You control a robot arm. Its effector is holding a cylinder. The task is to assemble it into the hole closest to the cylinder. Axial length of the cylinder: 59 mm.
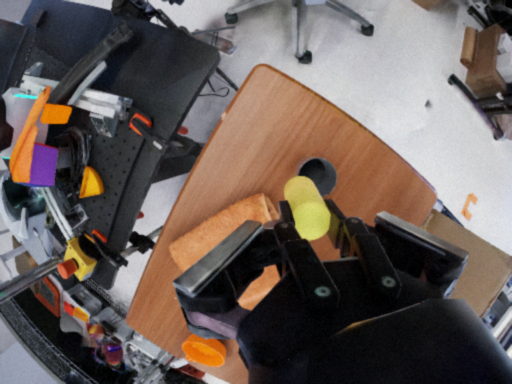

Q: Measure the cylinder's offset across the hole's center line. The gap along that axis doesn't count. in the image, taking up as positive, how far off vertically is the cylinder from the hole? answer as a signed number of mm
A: -8 mm
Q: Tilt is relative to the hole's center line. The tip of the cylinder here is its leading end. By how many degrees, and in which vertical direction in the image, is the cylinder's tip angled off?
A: 10° up
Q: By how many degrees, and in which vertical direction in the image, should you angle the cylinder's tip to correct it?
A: 10° down
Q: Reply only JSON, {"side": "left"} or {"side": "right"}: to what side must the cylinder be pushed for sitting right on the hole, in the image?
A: {"side": "right"}
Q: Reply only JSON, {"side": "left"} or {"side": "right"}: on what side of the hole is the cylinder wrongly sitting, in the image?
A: {"side": "left"}
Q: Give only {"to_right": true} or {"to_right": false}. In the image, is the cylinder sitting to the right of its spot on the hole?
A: {"to_right": false}
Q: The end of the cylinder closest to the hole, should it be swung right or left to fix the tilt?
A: It should be swung right.
